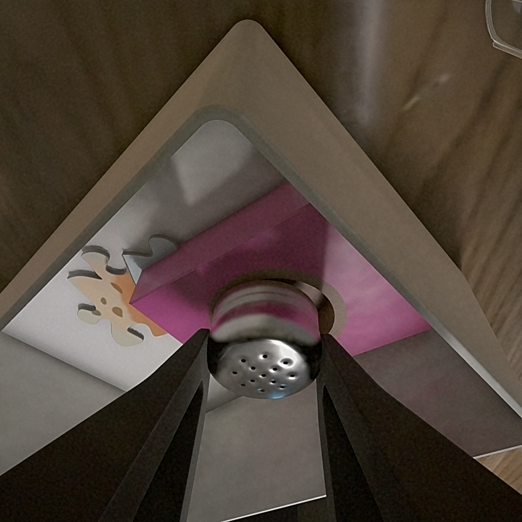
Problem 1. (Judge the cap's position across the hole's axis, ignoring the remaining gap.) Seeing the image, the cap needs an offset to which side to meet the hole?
The right
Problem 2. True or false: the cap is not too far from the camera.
True
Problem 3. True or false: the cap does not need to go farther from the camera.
False
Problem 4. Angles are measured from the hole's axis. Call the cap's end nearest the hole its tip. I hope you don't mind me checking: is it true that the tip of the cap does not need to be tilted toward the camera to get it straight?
No
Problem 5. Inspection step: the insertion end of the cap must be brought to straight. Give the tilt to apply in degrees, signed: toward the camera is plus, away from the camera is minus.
2°
